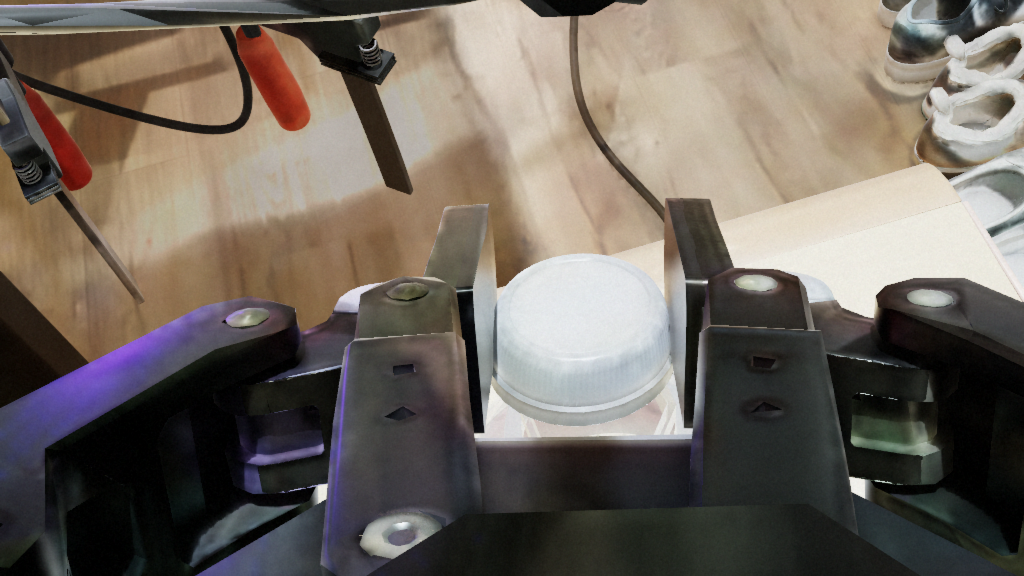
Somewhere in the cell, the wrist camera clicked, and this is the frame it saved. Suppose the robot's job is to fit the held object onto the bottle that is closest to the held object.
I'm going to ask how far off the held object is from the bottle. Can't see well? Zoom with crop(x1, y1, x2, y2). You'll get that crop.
crop(340, 206, 710, 576)
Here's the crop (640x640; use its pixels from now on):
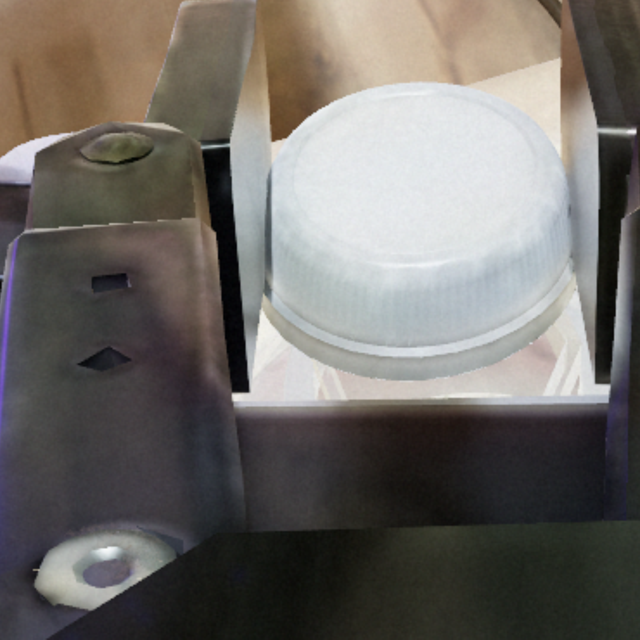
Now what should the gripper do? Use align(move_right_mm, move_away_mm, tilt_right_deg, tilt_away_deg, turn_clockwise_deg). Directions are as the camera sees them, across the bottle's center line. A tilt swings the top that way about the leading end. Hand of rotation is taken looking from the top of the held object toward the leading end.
align(1.7, -6.0, -3, -18, 0)
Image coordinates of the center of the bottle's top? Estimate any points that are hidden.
(443, 341)
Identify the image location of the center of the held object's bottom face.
(416, 261)
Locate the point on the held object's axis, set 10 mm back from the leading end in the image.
(413, 181)
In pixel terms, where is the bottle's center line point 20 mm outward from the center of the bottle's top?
(434, 241)
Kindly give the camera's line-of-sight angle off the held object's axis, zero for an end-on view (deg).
45 degrees
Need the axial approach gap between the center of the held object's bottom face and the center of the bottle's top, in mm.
4.9 mm
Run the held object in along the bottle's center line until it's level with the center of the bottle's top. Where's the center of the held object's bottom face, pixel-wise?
(419, 285)
